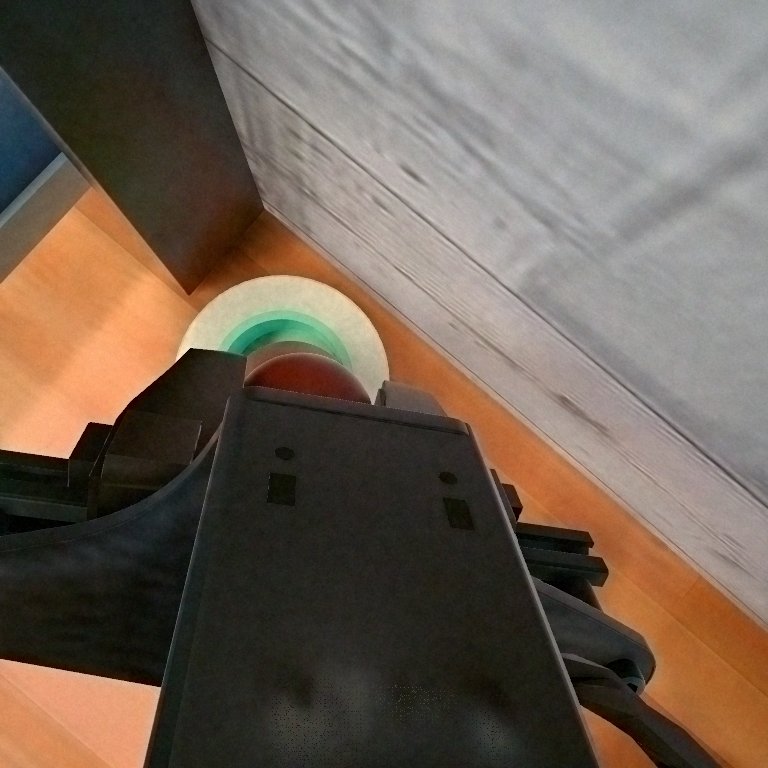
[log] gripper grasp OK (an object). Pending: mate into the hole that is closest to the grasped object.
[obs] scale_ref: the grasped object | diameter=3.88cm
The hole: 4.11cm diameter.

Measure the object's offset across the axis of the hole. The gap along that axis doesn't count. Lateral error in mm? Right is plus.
4.7 mm
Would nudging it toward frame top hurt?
No
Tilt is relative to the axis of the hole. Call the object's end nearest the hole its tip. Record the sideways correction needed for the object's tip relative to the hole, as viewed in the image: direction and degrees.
Right, 7°
